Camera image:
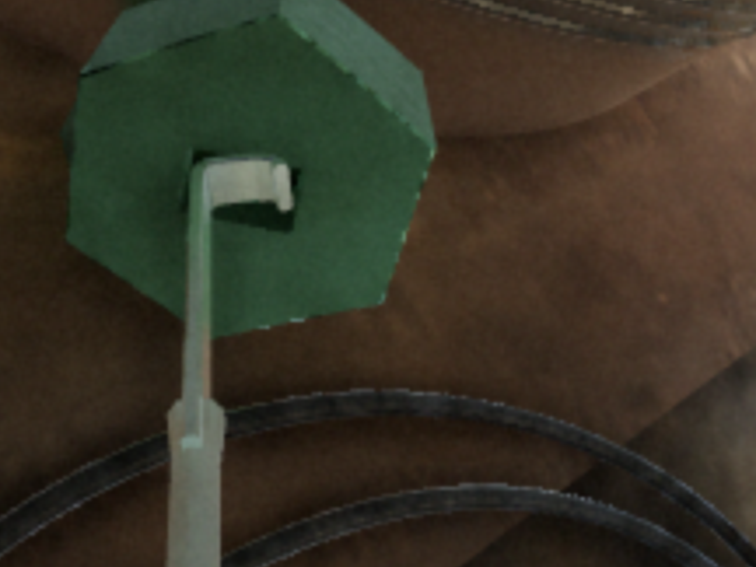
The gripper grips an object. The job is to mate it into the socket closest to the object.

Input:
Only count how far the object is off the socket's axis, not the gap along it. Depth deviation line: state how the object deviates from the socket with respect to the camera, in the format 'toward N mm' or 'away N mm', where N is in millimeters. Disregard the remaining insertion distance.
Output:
toward 3.5 mm
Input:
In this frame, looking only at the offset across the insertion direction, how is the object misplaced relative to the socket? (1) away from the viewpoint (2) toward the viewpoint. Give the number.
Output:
2
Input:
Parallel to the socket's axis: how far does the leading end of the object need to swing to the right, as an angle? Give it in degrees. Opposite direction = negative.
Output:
6.1
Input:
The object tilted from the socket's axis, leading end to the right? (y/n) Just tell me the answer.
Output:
no
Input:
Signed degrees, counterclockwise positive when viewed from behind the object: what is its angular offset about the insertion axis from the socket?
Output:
+17.4
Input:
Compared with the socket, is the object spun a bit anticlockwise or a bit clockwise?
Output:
anticlockwise
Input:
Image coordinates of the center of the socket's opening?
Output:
(240,191)
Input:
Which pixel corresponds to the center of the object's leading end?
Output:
(240,175)
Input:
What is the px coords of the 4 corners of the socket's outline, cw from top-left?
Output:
(187,147), (307,171), (291,234), (176,211)
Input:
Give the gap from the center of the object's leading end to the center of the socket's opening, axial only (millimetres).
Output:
1.4 mm
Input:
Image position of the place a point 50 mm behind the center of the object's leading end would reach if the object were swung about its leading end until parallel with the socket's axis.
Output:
(205,343)
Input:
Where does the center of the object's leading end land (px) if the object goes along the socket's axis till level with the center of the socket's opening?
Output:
(241,172)
